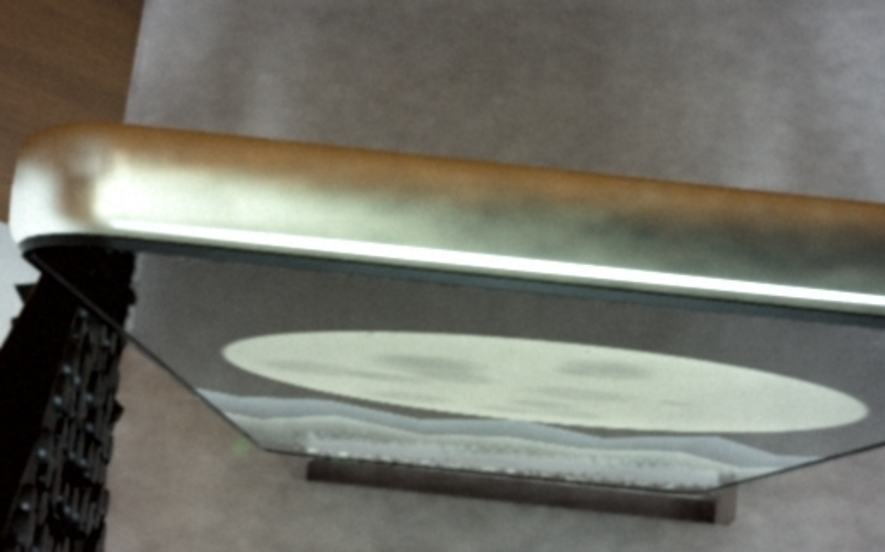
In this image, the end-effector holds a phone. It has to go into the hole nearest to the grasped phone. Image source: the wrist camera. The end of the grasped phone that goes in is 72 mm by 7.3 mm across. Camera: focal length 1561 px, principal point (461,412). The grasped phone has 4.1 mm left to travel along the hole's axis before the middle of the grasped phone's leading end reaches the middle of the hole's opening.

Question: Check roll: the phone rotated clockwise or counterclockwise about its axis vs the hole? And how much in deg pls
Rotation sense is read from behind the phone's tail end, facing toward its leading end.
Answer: 1° counterclockwise
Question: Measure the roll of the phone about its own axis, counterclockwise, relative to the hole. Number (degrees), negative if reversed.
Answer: 1
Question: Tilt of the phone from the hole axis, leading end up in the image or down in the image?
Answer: up
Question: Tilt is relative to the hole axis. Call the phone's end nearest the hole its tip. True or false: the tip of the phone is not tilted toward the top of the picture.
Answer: False
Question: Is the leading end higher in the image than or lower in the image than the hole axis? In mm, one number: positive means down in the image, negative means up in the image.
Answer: -3.1
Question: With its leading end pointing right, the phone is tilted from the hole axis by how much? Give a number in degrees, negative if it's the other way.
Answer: -3
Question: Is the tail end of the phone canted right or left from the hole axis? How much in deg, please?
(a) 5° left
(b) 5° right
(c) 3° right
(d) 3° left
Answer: c
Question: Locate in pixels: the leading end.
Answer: (481,452)
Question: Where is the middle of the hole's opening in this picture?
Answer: (512,475)
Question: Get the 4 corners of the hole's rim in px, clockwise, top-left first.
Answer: (293,425), (738,473), (735,526), (285,478)
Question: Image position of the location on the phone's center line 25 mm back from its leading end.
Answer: (489,439)
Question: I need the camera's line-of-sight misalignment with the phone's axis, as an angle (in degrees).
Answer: 5
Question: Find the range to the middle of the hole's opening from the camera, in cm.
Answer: 25.6 cm
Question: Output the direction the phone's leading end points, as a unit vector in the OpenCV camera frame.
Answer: [-0.04, 0.10, 0.99]
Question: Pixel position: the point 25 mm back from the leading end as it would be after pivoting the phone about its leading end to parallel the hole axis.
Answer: (482,415)
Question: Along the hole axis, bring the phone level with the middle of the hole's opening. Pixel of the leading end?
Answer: (481,457)
